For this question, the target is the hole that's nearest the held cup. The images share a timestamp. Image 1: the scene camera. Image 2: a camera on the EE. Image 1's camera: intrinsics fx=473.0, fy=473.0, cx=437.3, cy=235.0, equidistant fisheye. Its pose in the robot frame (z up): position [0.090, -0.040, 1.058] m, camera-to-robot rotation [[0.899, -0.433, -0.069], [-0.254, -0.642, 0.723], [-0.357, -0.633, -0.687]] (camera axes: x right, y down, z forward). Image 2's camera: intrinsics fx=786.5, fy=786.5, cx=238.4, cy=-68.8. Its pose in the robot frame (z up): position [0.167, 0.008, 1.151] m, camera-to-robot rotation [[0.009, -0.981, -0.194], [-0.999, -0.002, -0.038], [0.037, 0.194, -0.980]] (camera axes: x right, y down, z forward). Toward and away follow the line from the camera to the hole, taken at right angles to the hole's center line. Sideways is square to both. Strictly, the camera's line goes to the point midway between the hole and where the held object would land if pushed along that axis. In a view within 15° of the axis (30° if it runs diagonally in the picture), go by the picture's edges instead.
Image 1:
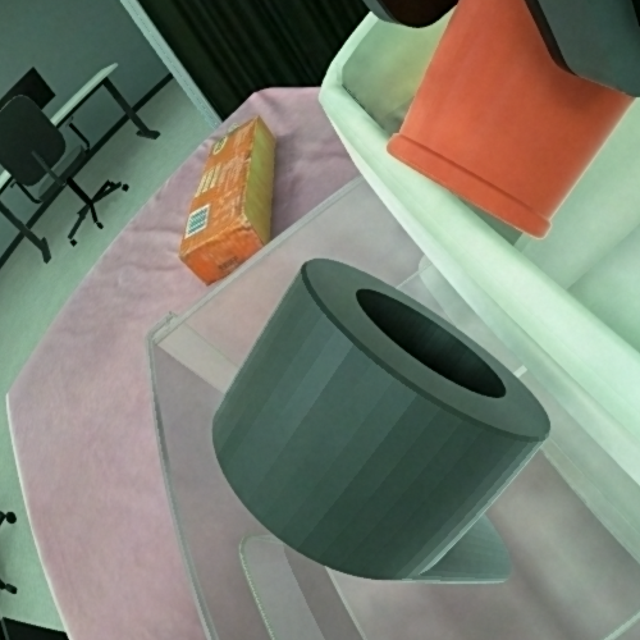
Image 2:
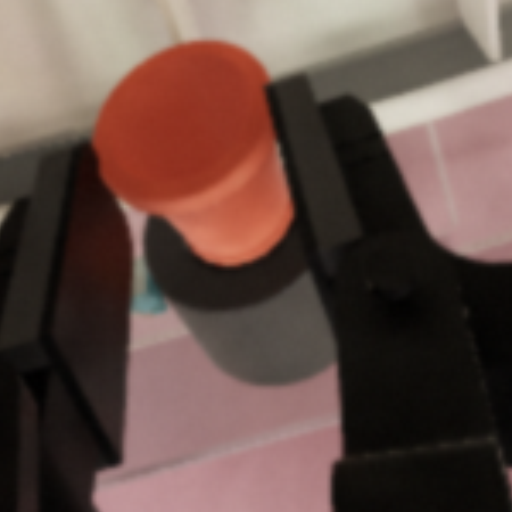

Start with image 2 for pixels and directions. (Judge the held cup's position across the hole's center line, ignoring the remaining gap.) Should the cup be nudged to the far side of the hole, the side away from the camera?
Yes
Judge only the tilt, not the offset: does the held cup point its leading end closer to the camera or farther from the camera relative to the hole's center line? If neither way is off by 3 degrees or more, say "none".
farther
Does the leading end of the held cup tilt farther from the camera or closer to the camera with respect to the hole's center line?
farther
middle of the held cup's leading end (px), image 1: (463, 195)
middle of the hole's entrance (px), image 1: (432, 341)
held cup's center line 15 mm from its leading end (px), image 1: (526, 85)
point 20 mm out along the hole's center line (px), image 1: (508, 231)
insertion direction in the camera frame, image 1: [-0.56, 0.83, 0.03]
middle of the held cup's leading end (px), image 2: (238, 208)
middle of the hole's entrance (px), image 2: (239, 209)
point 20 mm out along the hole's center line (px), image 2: (205, 148)
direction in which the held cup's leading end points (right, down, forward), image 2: [0.31, 0.72, 0.62]
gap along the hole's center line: 0.0196 m
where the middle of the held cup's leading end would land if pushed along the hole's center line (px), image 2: (273, 269)
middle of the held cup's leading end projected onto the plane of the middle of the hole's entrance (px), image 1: (370, 331)
